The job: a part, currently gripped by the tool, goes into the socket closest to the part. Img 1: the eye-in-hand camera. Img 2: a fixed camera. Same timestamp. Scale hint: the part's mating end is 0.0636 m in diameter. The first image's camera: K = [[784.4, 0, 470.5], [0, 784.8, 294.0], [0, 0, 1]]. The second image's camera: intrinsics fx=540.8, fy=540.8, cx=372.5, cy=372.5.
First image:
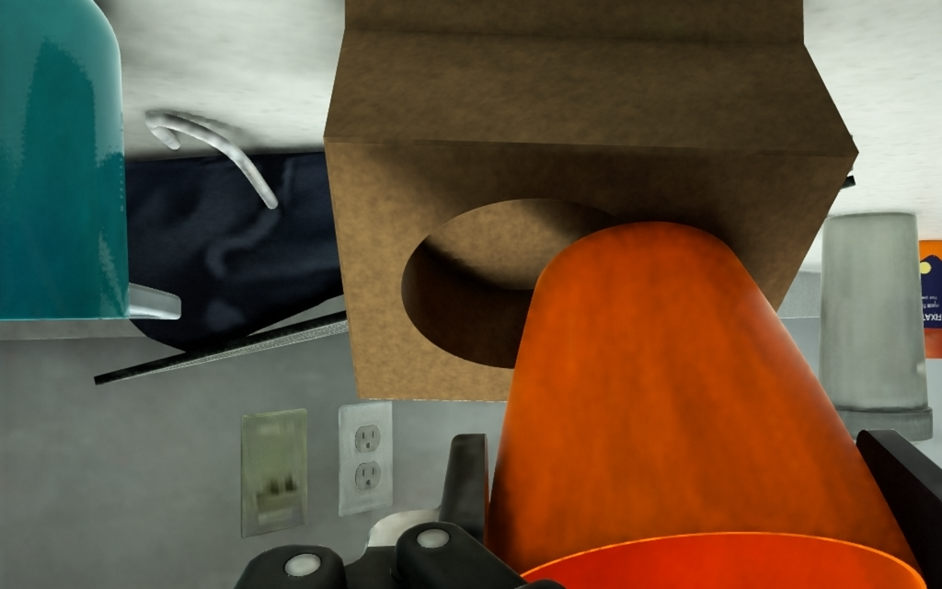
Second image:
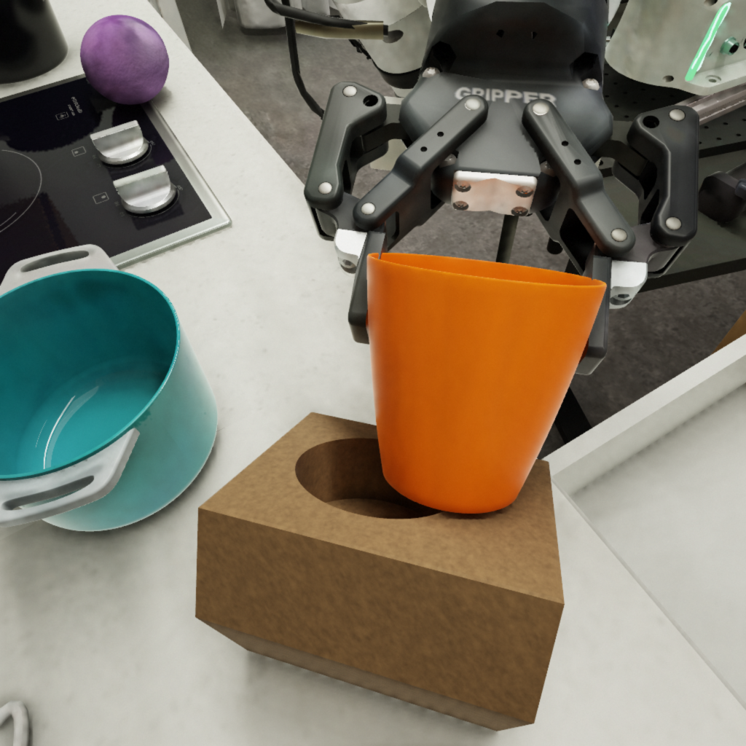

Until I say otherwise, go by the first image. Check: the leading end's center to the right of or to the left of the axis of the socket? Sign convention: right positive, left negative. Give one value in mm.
26.1

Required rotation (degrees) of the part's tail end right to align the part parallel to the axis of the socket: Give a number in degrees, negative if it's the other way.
0.5

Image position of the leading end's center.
(636, 293)

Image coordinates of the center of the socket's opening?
(529, 294)

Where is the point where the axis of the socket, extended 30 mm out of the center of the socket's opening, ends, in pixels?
(535, 394)

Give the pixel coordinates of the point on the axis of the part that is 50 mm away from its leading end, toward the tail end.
(667, 477)

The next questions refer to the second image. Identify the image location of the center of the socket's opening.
(379, 472)

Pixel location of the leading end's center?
(449, 479)

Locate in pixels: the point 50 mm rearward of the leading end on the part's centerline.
(469, 350)

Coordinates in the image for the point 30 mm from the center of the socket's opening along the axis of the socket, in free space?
(389, 398)

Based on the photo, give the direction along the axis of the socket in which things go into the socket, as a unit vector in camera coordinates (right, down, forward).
[-0.11, 0.95, 0.28]

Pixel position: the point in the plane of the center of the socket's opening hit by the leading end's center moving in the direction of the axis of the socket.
(448, 483)

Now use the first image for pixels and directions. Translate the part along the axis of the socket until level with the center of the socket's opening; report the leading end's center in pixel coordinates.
(634, 287)
